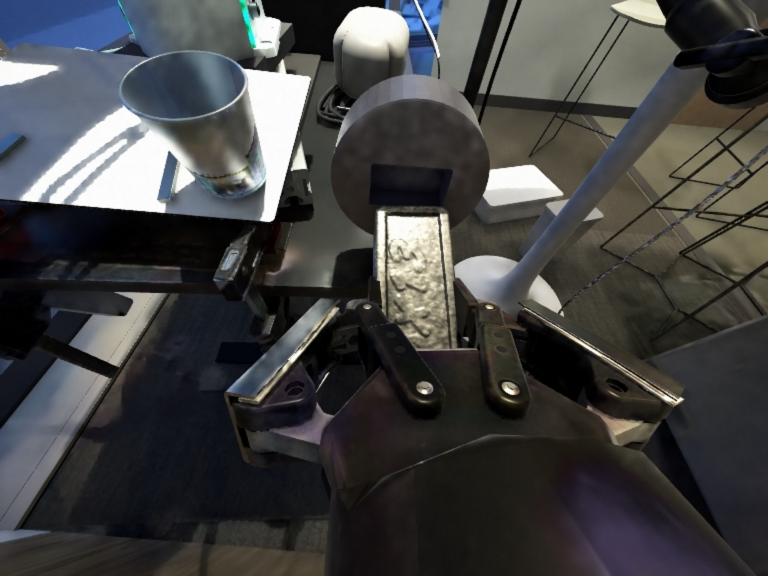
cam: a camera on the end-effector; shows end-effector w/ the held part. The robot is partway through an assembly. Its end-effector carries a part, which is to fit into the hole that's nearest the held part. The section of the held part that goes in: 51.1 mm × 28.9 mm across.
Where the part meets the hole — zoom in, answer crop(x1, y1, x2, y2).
crop(300, 120, 580, 400)
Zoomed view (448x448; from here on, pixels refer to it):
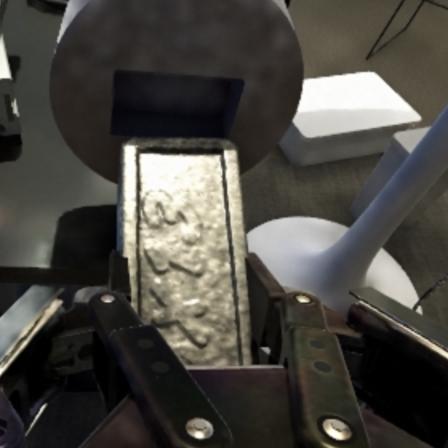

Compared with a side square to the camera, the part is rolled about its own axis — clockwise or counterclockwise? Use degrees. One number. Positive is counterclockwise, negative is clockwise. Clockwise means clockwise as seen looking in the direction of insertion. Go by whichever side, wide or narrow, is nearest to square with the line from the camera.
-10

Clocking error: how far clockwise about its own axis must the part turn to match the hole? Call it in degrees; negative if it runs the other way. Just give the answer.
0

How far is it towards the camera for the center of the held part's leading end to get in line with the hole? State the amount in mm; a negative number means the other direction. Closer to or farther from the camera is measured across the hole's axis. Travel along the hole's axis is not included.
17.3

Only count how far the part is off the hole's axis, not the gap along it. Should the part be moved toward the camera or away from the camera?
toward the camera

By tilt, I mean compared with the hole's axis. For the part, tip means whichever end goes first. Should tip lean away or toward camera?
away

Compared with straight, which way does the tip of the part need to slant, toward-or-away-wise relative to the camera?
Away from the camera

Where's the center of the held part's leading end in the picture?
[174, 152]

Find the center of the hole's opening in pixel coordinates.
[173, 109]

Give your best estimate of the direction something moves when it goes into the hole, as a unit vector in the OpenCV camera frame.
[0.03, -0.83, 0.55]

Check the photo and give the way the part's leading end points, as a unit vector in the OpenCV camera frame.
[-0.01, -0.95, 0.30]

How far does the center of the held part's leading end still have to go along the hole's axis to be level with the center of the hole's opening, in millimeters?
8.0 mm

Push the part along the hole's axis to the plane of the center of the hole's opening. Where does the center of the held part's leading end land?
[174, 141]

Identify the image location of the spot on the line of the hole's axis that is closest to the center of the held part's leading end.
[173, 120]
